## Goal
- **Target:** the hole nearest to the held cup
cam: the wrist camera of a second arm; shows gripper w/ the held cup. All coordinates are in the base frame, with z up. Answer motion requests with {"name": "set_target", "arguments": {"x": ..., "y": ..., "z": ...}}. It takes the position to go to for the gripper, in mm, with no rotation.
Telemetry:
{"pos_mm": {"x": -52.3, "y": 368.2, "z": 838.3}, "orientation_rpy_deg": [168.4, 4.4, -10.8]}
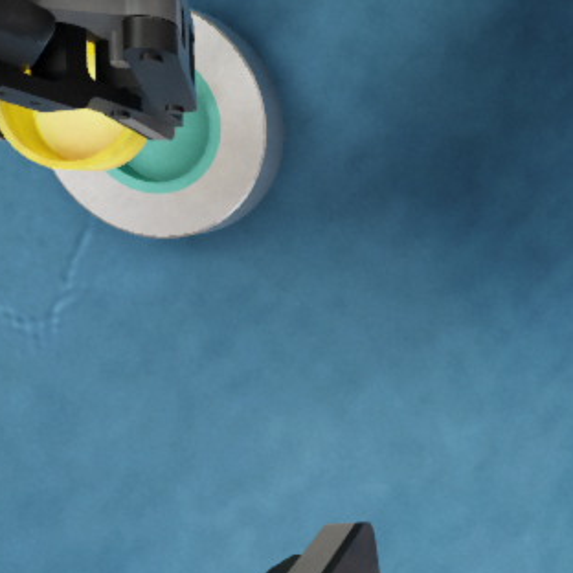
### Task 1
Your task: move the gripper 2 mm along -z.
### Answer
{"name": "set_target", "arguments": {"x": -52.3, "y": 368.2, "z": 836.3}}
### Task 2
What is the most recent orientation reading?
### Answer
[168.4, 4.4, -10.8]
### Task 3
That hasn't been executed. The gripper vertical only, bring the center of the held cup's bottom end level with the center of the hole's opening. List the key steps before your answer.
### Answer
Now at {"x": -52.3, "y": 368.2, "z": 838.3}
Move by {"x": 0.0, "y": 0.0, "z": -32.1}
x: -52.3 + 0.0 = -52.3
y: 368.2 + 0.0 = 368.2
z: 838.3 - 32.1 = 806.2
=> {"name": "set_target", "arguments": {"x": -52.3, "y": 368.2, "z": 806.2}}
